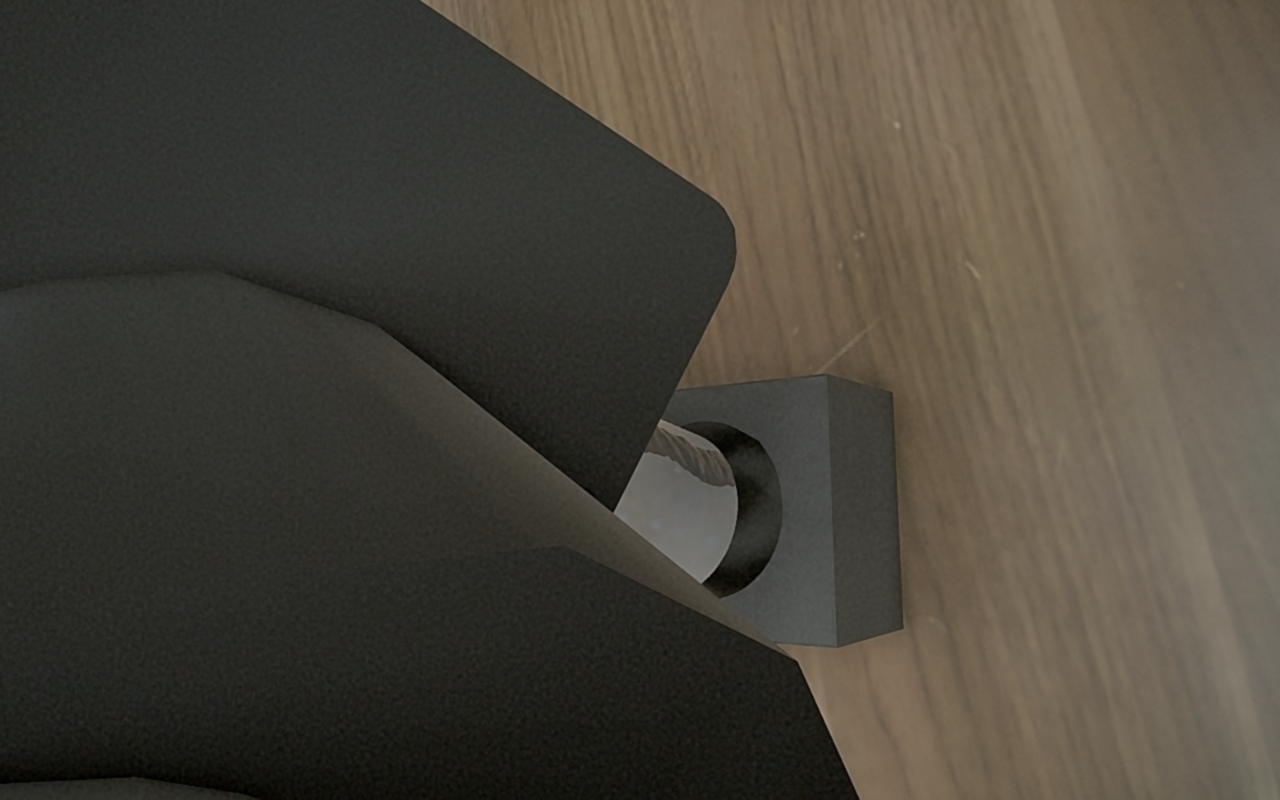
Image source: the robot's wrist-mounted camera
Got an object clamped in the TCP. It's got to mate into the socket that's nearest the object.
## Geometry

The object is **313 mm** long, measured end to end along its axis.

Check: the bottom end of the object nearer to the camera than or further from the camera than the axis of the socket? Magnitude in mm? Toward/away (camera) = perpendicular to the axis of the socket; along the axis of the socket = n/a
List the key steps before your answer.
Leading end at x=667, y=515, socket at x=702, y=509
Gap along the axis ≈ 4.7 mm
Pushed straight in, it lands at x=676, y=515
Its miss has a component of 25.5 px further from the camera
Scale that way ≈ 3.13 px/mm
Offset = 25.5 / 3.13 = 8.1 mm
Answer: Further, 8.1 mm

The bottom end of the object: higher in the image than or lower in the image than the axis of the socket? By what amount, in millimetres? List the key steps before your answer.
Leading end at x=667, y=515, socket at x=702, y=509
Gap along the axis ≈ 4.7 mm
Pushed straight in, it lands at x=676, y=515
Its miss has a component of 5.5 px toward the bottom of the picture
Scale that way ≈ 3.73 px/mm
Offset = 5.5 / 3.73 = 1.5 mm
Answer: Lower, 1.5 mm

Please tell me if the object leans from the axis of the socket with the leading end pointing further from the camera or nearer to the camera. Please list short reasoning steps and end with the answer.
If it were straight, the object would be seen about 34° from end-on
It's seen about 38° from end-on
Its tail end leans 38 - 34 = 4° further from the camera, so its leading end points nearer to the camera
Answer: Nearer

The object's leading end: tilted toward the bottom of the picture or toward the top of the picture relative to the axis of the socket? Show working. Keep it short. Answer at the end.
Leading end at x=667, y=515
10 mm back along its center line: x=644, y=508
If it were straight, that would be at x=645, y=515
The difference has a component of 7.0 px toward the top of the picture
At about 3.87 px/mm, that's 7.0 / 3.87 = 1.8 mm
Its tail end leans asin(1.8 / 10) = 10° that way, so its leading end points toward the bottom of the picture
Answer: Down

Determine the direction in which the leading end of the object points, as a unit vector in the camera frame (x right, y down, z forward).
[0.62, 0.27, 0.74]

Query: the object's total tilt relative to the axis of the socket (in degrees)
11 degrees
